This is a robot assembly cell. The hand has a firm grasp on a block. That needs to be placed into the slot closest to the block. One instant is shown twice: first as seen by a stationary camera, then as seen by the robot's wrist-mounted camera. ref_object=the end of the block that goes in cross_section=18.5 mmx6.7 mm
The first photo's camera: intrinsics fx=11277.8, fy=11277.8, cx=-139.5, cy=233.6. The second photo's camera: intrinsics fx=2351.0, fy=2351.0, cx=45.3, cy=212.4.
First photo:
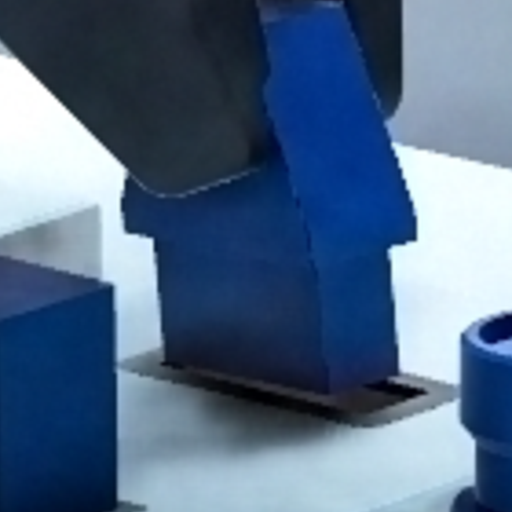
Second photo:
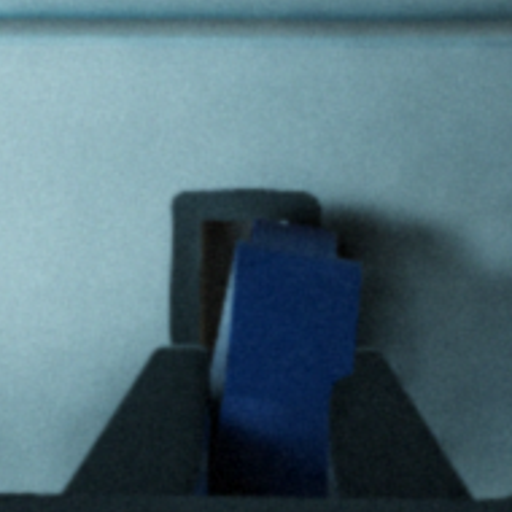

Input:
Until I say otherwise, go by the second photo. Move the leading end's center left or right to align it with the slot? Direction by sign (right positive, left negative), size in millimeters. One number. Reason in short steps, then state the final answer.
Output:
Leading end at (273, 327), slot at (244, 332)
Gap along the axis ≈ 1.4 mm
Pushed straight in, it lands at (273, 323)
Its miss has a component of 28.2 px right
Scale that way ≈ 12.13 px/mm
Offset = 28.2 / 12.13 = 2.3 mm
=> -2.3
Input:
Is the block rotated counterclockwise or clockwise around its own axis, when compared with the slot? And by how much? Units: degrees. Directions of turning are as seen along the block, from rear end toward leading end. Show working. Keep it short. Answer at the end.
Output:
Across its leading end, its midline runs from (233, 320) to (313, 335)
Matched to the slot, that would run from (232, 327) to (313, 328)
So it's rolled about 11° clockwise
=> 11° clockwise
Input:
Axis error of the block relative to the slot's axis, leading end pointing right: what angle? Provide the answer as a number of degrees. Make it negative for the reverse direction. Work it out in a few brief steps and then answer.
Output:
Leading end at (273, 327)
20 mm back along its center line: (273, 431)
If it were straight, that would be at (268, 407)
The difference has a component of 6.7 px right
At about 13.58 px/mm, that's 6.7 / 13.58 = 0.5 mm
Its rear end leans asin(0.5 / 20) = 1° that way, so its leading end points left
=> -1
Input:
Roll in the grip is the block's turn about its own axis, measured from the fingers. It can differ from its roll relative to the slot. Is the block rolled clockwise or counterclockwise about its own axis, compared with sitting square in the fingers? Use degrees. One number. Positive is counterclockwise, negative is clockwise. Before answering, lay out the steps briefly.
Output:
Across its leading end, its midline runs from (233, 320) to (313, 335)
Square in the fingers, that would run from (232, 327) to (313, 328)
So it's rolled about 11° clockwise
=> -11
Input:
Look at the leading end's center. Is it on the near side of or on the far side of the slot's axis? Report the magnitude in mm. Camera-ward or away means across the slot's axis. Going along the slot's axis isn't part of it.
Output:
1.1 mm to the near side
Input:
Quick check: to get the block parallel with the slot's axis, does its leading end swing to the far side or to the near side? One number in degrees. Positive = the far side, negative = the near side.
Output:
+5
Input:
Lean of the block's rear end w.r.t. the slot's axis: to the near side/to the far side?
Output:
far side
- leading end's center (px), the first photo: (281, 368)
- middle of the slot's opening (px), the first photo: (294, 377)
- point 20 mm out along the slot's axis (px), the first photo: (293, 103)
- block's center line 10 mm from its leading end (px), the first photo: (269, 230)
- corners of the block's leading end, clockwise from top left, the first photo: (163, 361), (236, 341), (402, 376), (328, 397)
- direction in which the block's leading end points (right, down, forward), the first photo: [0.10, 0.97, 0.22]
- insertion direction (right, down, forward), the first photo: [0.01, 0.96, 0.28]
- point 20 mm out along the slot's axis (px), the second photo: (236, 412)
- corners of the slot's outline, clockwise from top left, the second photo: (199, 218), (290, 219), (288, 444), (199, 442)
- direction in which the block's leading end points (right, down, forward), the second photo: [0.09, -0.34, 0.94]
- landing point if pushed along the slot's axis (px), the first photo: (281, 387)
